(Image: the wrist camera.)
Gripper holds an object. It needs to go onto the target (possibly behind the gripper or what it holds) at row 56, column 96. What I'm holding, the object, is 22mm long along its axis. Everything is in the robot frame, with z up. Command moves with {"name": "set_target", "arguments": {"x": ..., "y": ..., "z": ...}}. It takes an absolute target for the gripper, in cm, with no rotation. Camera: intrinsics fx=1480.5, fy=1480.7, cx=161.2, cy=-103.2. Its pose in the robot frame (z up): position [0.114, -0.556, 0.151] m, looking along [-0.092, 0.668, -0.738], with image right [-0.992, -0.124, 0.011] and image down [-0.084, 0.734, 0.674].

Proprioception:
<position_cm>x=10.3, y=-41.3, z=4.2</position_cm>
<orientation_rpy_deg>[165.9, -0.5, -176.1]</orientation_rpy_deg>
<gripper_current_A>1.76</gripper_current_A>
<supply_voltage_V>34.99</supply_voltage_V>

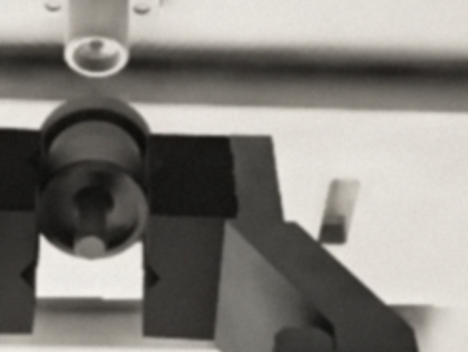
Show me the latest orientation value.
[165.9, -0.5, -176.1]

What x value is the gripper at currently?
10.3 cm

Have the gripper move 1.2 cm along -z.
{"name": "set_target", "arguments": {"x": 10.3, "y": -41.3, "z": 3.0}}
